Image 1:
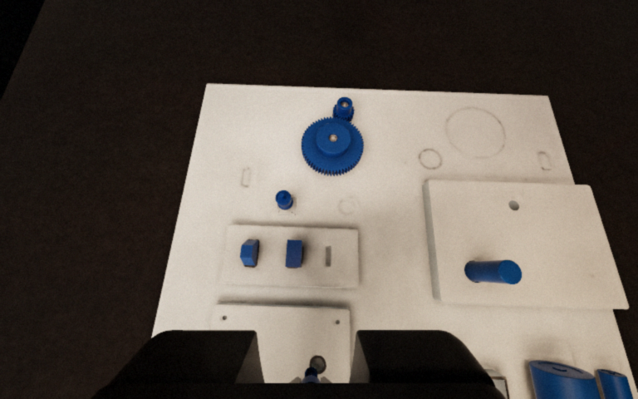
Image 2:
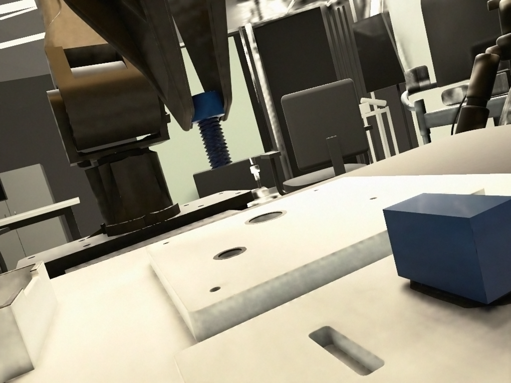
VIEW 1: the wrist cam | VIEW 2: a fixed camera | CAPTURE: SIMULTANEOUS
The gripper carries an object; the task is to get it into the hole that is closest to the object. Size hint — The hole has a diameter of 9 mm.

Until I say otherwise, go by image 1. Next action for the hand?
Shift the object 4.5 mm right and 5.8 mm away from the camera. Then slide it straight in.
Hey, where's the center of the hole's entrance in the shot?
(317, 364)
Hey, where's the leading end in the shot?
(311, 374)
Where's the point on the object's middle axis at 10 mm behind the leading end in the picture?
(310, 381)
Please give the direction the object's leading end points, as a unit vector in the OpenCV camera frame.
[-0.02, 0.27, 0.96]
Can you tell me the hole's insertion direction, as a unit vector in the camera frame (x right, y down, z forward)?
[-0.01, 0.29, 0.96]
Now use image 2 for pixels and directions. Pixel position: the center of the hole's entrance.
(230, 253)
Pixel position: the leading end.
(222, 166)
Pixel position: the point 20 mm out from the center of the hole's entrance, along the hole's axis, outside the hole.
(214, 201)
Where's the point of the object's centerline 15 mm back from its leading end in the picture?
(209, 125)
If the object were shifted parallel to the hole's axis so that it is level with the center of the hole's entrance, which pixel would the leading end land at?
(246, 251)
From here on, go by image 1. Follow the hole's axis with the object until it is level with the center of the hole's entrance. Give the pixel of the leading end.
(312, 355)
